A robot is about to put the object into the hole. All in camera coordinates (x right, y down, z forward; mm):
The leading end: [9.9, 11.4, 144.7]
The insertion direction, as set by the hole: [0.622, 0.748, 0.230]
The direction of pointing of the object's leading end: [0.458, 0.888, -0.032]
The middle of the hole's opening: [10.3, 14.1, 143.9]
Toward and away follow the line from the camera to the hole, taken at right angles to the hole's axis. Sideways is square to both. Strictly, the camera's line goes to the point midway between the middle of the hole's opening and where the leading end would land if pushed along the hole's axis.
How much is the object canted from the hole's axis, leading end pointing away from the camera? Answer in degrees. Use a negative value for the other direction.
-15
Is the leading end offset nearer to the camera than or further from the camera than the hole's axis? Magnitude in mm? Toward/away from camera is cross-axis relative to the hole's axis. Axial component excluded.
Further, 1 mm
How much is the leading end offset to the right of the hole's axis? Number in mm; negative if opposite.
+1
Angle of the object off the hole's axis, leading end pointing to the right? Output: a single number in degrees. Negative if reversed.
-13
